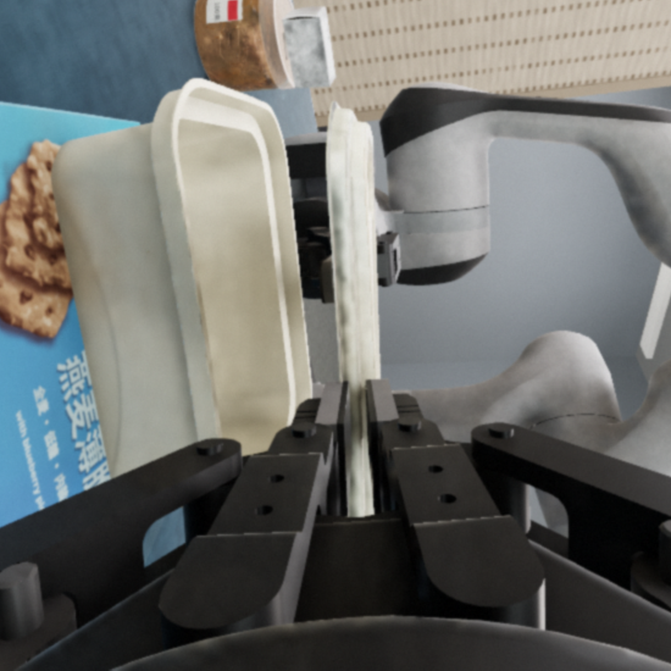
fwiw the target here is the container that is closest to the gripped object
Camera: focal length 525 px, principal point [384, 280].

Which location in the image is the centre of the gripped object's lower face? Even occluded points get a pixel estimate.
[350, 350]

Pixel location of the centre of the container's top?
[265, 304]

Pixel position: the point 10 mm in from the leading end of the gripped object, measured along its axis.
[374, 350]

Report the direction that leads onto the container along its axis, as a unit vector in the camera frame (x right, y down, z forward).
[-0.99, 0.05, 0.11]

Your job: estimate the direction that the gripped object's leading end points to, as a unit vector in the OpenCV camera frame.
[-1.00, 0.03, 0.00]

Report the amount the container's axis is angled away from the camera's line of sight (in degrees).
71

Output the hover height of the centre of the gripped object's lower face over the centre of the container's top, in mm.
38.9

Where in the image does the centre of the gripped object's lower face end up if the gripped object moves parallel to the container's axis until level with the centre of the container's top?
[258, 354]

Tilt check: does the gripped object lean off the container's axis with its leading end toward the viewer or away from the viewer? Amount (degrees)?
6° toward

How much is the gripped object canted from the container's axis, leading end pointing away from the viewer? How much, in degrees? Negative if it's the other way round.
-6

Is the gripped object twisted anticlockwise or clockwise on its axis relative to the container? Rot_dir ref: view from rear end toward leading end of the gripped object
clockwise

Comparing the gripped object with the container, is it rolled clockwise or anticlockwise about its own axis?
clockwise

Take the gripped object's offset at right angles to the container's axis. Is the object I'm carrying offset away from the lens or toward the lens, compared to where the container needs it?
It's offset toward the lens.

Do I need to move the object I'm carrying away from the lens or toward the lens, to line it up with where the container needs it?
I need to move it away from the lens.
